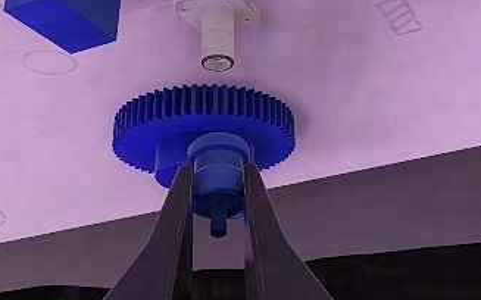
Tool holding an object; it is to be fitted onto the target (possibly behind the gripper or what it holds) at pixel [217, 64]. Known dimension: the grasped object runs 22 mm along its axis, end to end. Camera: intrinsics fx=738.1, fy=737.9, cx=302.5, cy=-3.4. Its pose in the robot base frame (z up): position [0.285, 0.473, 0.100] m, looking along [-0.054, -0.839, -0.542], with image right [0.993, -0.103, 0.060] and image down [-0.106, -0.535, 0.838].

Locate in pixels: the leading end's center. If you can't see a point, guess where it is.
x=218, y=149

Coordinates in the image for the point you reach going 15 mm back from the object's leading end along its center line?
x=218, y=204

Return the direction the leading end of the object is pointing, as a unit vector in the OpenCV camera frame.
[-0.08, -0.70, 0.71]

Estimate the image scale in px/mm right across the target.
4.0

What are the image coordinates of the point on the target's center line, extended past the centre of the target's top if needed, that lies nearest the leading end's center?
x=217, y=143

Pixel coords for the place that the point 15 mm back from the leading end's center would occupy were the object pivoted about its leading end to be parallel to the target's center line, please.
x=218, y=210

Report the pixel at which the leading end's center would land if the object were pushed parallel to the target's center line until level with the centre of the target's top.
x=219, y=70

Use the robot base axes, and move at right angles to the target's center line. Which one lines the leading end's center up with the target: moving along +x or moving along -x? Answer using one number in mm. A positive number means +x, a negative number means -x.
0.4

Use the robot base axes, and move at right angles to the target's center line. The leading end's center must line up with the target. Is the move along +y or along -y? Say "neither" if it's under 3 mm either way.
+y

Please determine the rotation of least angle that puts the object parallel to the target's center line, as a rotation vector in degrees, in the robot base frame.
[13, -3, 0]

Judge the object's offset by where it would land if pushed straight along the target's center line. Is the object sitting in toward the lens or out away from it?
out

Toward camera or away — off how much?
3.6 mm away from the camera.

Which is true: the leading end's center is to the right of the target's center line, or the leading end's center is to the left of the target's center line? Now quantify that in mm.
0.3 mm right

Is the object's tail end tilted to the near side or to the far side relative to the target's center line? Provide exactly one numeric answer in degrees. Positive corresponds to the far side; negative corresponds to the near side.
-13

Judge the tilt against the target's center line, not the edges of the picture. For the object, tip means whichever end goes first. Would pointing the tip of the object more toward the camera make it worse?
No

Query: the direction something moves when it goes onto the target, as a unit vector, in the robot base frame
[0.00, 0.00, -1.00]
